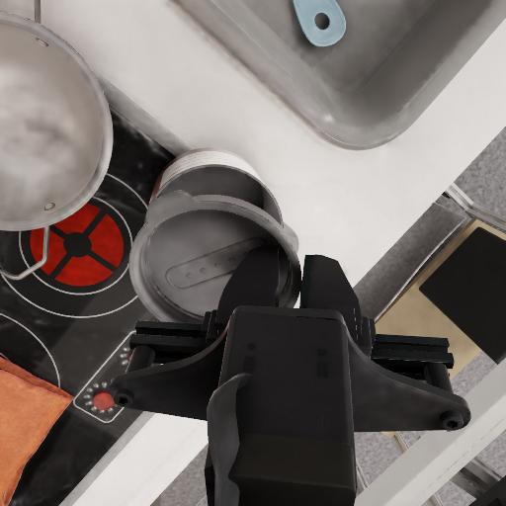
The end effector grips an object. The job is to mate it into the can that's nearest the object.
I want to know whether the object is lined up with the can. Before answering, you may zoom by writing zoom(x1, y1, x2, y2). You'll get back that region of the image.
zoom(70, 110, 350, 390)
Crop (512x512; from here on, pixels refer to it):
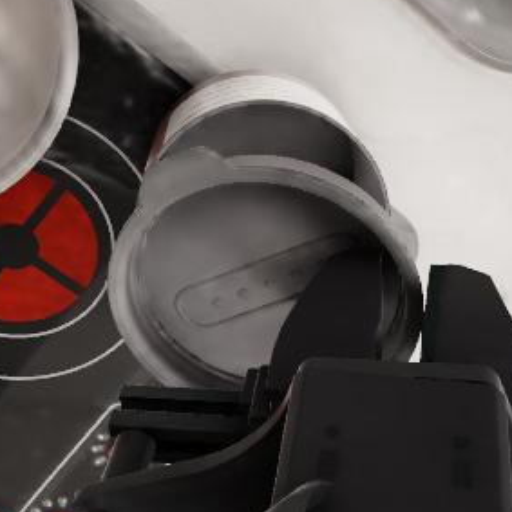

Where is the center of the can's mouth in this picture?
[264, 225]

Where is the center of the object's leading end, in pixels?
[271, 280]

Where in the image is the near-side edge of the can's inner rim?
[242, 105]

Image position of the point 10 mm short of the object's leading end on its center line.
[264, 307]

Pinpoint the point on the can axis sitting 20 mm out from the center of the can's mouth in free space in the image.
[269, 251]

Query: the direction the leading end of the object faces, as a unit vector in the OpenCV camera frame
[0.09, -0.56, 0.82]

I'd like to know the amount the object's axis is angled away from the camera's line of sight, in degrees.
36°

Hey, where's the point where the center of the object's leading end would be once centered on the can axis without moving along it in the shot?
[275, 281]

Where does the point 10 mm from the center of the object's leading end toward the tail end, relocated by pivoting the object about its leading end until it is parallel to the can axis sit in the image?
[274, 297]

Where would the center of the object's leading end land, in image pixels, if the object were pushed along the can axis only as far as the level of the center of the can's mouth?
[261, 224]

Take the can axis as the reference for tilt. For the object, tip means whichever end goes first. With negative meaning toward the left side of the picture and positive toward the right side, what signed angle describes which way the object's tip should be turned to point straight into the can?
-14°

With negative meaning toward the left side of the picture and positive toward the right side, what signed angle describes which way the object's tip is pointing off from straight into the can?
+14°

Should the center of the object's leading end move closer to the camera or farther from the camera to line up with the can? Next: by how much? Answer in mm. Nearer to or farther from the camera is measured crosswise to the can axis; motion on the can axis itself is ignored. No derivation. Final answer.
farther, 0.5 mm

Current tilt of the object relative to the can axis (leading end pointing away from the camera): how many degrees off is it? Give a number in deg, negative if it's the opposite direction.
-12
